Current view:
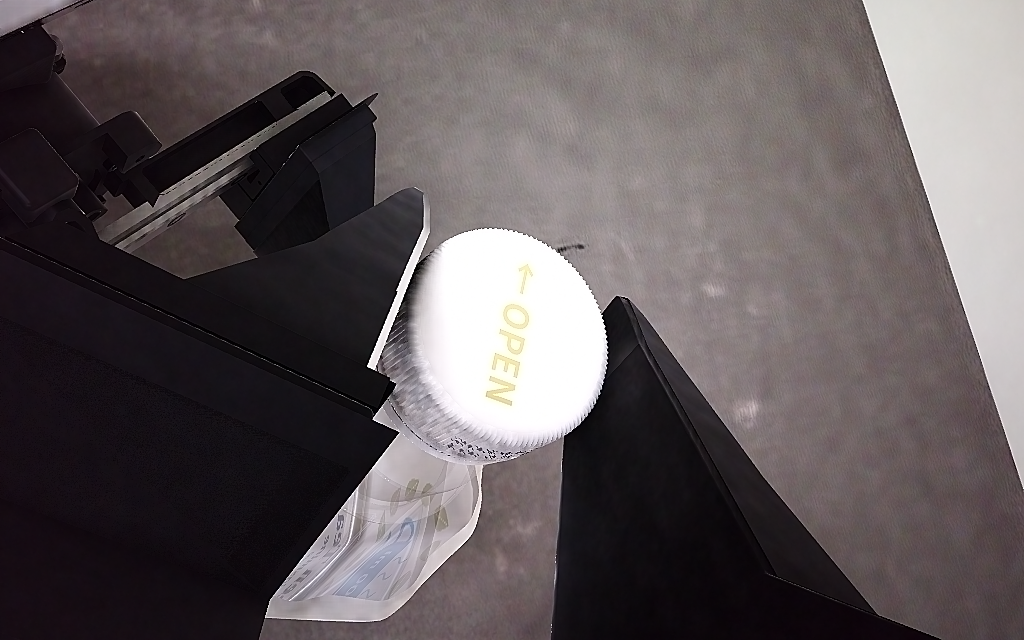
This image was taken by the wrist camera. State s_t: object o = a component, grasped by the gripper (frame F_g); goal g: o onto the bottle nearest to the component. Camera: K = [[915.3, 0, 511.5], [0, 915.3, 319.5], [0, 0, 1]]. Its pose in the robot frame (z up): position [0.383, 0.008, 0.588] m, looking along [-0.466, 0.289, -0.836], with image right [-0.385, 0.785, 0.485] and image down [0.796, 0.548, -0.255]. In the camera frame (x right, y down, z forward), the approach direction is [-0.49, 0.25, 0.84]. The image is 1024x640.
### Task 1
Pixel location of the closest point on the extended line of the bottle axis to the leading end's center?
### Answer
(444, 401)
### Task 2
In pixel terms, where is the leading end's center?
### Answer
(466, 362)
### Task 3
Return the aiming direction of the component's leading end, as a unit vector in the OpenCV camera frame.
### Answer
[-0.46, 0.30, 0.84]
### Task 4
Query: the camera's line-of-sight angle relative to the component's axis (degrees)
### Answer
29°
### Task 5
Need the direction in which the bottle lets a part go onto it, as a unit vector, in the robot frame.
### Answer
[0.00, 0.00, -1.00]
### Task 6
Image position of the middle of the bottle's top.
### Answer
(428, 408)
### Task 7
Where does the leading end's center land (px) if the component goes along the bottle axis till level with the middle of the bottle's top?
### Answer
(450, 369)
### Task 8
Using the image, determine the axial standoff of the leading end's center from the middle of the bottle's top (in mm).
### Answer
5.5 mm
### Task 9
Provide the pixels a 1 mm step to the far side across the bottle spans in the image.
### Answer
6.2
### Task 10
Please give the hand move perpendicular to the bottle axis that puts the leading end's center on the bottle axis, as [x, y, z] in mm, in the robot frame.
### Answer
[7.0, -0.4, 0.0]
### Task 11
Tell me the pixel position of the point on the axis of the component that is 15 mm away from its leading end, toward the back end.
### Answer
(515, 332)
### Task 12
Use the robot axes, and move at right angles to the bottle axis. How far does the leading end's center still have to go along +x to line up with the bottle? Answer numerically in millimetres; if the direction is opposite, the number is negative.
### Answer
7.0
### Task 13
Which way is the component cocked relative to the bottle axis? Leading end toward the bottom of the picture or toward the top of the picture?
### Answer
down
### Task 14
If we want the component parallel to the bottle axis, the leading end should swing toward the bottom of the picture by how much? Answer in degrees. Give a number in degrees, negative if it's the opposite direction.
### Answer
-3
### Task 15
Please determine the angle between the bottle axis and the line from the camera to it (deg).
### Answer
26°
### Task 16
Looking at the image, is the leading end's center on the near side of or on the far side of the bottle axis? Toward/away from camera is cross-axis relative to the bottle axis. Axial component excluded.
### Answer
far side
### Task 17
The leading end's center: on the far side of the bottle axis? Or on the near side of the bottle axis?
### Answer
far side
